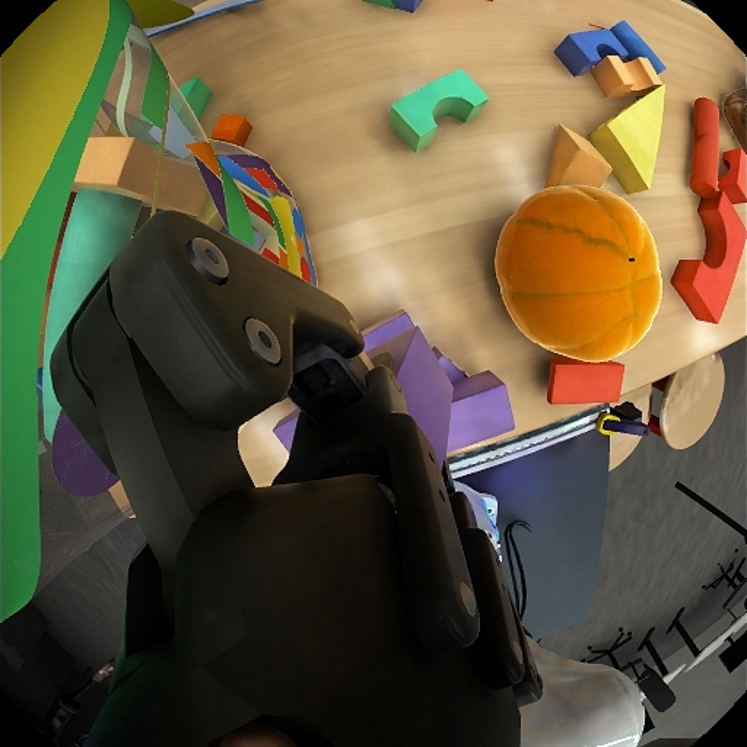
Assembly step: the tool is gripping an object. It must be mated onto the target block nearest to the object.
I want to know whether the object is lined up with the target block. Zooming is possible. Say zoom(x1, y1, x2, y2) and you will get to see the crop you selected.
zoom(270, 240, 520, 490)
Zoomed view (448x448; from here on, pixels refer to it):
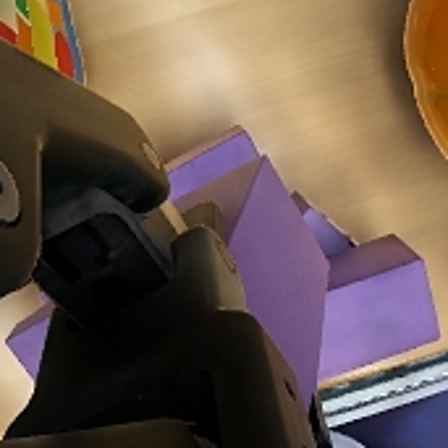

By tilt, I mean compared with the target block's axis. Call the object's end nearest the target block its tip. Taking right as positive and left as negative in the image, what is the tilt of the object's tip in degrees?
14°

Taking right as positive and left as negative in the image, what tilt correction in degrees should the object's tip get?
-14°

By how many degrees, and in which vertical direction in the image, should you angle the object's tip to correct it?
11° down

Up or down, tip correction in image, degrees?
Down 11°

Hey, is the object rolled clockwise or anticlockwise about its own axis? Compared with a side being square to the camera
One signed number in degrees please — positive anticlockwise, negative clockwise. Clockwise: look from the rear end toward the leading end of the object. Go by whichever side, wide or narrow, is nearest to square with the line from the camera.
-33

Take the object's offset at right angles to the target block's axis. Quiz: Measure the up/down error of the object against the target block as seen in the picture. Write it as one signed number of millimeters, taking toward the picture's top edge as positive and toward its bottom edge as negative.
+2.8 mm

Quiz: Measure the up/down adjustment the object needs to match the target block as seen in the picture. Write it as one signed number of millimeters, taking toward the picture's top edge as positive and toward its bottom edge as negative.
-2.8 mm

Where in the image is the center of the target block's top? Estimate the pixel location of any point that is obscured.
(188, 211)

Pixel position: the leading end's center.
(184, 262)

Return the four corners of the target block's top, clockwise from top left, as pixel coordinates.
(88, 216), (246, 128), (288, 206), (134, 289)

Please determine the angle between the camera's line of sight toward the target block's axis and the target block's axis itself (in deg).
12 degrees

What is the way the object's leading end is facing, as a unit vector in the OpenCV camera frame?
[0.25, -0.43, 0.87]

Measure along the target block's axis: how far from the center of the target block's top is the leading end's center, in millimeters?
Hard to tell from nearly end-on: roughly 75 to 101 mm. A look from the side would settle it.

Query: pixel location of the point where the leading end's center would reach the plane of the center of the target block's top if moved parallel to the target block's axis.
(186, 205)
